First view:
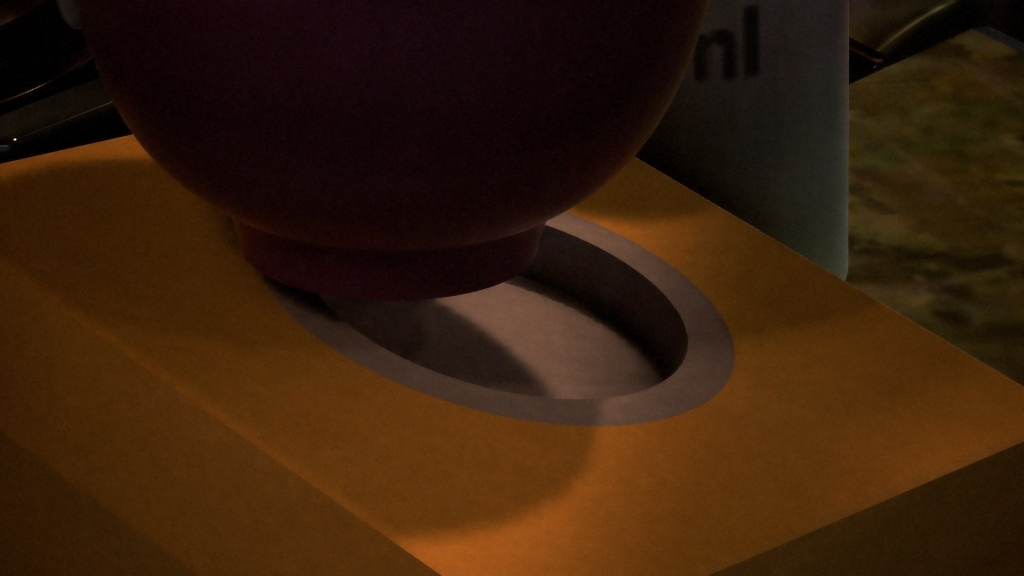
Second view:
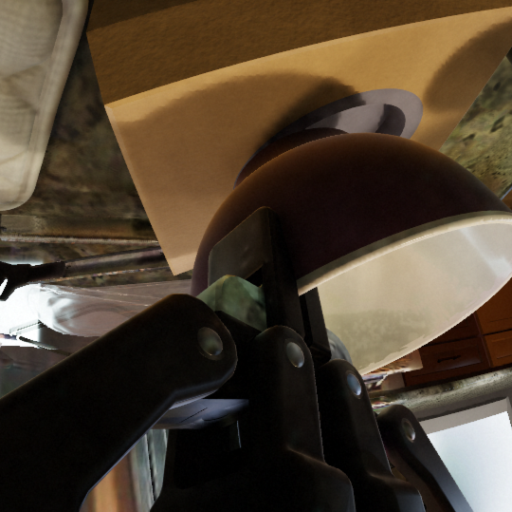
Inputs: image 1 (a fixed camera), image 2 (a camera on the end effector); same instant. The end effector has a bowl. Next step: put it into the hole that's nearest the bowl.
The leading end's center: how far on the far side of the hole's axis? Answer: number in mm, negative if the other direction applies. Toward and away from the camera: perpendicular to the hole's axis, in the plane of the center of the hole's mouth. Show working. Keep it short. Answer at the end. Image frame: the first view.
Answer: The first view: leading end at [388, 244], hole at [497, 296]
The second view: leading end at [300, 178], hole at [332, 157]
Let g be the gap along the axis, d the offset away from the first view's camera, and s the offset to the right in the first view
s ≈ -20.6 mm
In the first view it looks 3.4 mm out along the axis: 0.9 g + 0.44 d + 0.01 s = 3.4
In the second view it looks -14.2 mm across the axis (right is positive): 0.98 d + 0.21 s = -14.2
Solving: g = 8.9 mm, d = -10.1 mm
Answer: -10.1

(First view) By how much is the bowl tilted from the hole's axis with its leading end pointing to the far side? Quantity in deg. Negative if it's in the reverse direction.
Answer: -4

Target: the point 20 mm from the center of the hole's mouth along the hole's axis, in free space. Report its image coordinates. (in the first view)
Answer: [525, 196]

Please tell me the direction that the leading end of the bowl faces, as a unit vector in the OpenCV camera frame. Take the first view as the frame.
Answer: [-0.03, 0.93, 0.37]

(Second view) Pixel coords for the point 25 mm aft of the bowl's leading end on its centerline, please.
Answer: [325, 231]

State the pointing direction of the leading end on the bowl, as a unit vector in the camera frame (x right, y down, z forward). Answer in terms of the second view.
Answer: [-0.35, -0.76, 0.54]

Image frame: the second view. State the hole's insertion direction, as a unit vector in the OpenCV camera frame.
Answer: [-0.41, -0.85, 0.33]

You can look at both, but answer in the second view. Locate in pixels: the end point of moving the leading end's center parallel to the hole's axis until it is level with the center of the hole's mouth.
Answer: [290, 159]

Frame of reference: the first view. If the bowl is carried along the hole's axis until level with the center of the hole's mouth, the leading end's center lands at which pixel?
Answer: [377, 289]

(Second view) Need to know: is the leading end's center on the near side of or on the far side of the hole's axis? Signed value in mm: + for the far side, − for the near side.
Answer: -17.4

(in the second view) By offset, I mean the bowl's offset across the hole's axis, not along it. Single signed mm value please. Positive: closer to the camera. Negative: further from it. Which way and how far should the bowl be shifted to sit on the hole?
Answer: -17.4
